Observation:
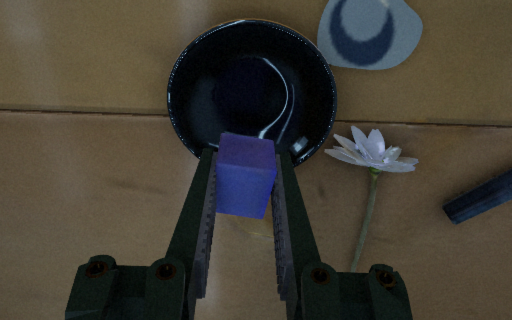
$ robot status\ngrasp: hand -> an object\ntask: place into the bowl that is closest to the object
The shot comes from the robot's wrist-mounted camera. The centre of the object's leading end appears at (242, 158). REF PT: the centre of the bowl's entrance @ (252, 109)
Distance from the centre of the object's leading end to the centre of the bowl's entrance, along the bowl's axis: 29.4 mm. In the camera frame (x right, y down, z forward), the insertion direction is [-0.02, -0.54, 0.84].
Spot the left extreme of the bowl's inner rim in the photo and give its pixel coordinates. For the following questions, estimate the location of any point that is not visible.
(171, 110)

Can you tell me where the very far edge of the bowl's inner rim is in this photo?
(252, 175)

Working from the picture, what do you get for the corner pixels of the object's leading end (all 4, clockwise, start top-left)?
(221, 130), (273, 139), (261, 184), (213, 176)

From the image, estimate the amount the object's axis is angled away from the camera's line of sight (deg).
33°

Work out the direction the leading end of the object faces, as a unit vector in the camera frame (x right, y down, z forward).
[-0.01, -0.54, 0.84]

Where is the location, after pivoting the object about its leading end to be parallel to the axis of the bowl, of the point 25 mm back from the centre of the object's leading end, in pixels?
(242, 186)

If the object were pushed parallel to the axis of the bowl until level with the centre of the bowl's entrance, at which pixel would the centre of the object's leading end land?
(242, 133)

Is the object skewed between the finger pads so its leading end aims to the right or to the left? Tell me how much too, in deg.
0°

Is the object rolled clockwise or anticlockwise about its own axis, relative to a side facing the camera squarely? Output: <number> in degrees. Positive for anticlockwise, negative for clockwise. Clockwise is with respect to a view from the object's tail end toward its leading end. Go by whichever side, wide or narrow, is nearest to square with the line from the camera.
-9

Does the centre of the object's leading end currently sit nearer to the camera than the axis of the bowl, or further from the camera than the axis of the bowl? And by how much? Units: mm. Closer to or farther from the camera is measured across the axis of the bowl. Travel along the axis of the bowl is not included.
further, 15.6 mm
